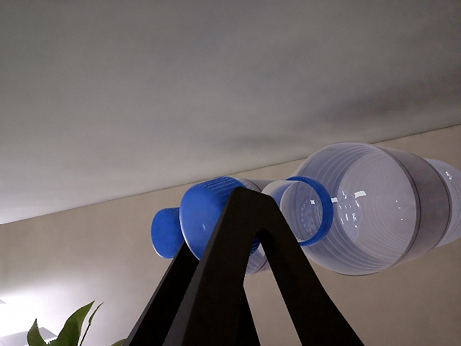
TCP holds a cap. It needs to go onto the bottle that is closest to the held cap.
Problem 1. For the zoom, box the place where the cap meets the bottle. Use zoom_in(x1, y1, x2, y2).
zoom_in(170, 140, 340, 310)
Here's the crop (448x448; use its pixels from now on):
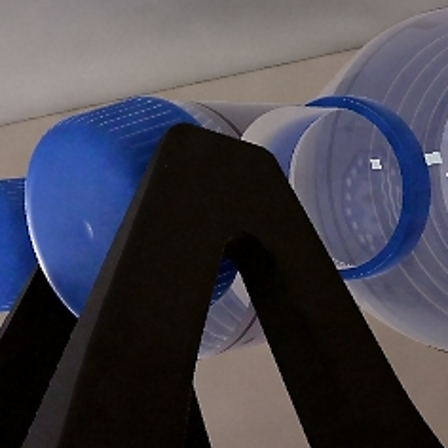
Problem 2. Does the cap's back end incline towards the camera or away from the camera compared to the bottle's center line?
Away
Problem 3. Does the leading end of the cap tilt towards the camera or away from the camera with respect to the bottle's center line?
Towards
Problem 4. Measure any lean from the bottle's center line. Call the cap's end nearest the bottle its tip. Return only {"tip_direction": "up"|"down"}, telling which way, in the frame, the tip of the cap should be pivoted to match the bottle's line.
{"tip_direction": "down"}
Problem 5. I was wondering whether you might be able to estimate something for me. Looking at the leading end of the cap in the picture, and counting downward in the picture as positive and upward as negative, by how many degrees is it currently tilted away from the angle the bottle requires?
-12°
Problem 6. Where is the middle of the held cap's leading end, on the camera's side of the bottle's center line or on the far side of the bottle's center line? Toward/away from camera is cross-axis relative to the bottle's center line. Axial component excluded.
Far side
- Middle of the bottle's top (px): (290, 190)
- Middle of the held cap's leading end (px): (163, 203)
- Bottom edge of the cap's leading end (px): (188, 310)
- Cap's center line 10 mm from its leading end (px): (105, 224)
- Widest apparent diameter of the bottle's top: 170 px
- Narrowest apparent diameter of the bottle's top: 132 px
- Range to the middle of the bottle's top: 13.7 cm
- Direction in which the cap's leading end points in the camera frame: [0.74, -0.18, 0.65]
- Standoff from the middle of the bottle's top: 25.1 mm
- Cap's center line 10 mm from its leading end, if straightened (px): (105, 207)
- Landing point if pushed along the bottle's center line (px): (281, 194)
